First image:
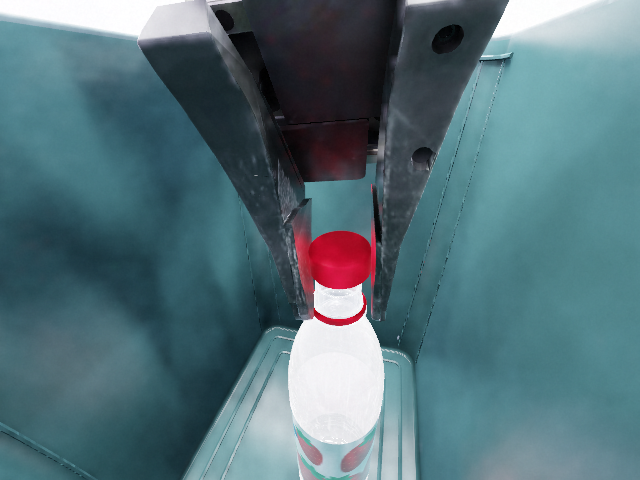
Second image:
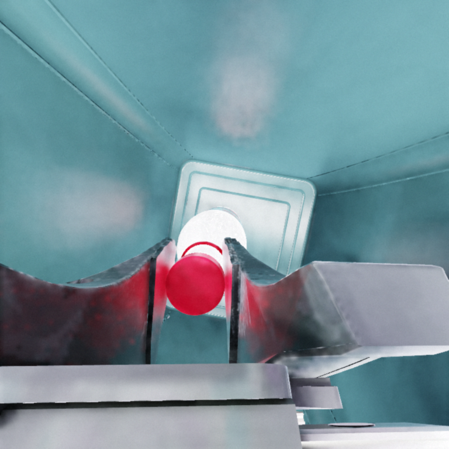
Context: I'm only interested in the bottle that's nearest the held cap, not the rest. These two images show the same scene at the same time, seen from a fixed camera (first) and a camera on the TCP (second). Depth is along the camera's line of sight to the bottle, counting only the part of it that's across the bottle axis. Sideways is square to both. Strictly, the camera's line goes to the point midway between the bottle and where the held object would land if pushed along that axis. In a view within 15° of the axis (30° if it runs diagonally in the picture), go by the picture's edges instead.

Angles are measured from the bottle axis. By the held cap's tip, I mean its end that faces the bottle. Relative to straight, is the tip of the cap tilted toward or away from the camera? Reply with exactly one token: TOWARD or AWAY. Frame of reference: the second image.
AWAY

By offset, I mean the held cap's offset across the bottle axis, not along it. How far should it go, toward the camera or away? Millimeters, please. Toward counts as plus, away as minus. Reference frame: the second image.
+2.7 mm

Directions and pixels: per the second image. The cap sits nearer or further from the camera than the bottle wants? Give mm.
Further, 2.7 mm.

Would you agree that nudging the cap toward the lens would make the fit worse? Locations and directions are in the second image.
No
